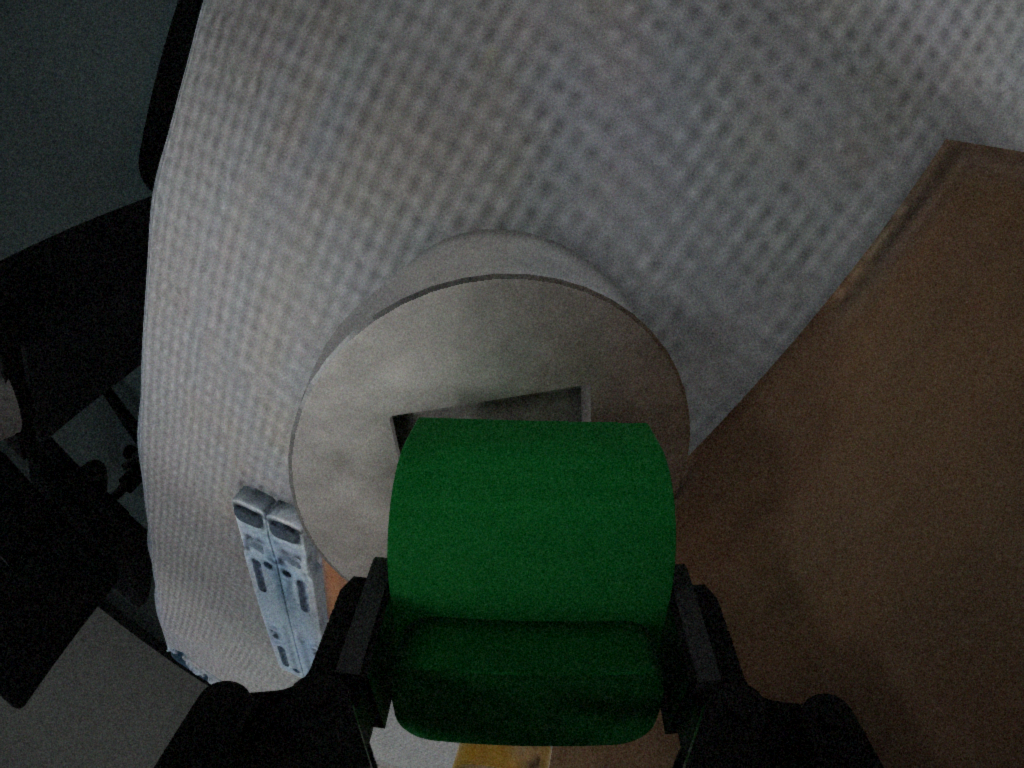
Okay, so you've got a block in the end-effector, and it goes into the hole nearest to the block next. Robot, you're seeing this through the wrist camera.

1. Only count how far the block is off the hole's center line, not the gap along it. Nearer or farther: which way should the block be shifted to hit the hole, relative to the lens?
Farther

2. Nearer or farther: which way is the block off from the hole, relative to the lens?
Nearer

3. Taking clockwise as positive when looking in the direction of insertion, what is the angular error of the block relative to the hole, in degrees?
6°

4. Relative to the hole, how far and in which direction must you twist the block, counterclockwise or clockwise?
Twist it 6° counterclockwise.

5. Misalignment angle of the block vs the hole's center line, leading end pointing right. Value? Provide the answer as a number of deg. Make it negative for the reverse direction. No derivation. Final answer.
11

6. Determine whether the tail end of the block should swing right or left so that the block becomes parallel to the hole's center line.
Right

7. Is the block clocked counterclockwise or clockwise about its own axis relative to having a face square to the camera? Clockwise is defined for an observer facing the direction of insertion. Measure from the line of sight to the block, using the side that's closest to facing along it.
Clockwise

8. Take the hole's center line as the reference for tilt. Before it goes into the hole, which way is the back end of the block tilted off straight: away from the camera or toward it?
The back end is tilted 10° toward the camera.

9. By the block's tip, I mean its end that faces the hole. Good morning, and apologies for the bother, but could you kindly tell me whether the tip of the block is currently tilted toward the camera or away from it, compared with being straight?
Away

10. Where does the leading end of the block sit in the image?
(530, 521)

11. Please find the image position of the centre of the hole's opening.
(501, 484)

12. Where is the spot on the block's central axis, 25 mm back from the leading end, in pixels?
(529, 574)

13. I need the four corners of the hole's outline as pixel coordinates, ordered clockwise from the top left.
(388, 416), (590, 384), (590, 535), (424, 567)

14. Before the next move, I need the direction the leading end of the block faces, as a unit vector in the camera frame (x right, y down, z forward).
[0.03, -0.29, 0.96]

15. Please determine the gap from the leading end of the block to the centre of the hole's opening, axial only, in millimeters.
28.0 mm

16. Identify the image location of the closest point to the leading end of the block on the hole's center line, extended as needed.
(518, 538)

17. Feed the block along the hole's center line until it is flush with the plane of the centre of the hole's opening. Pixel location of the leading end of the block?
(511, 468)

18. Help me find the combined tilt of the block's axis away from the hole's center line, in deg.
15°
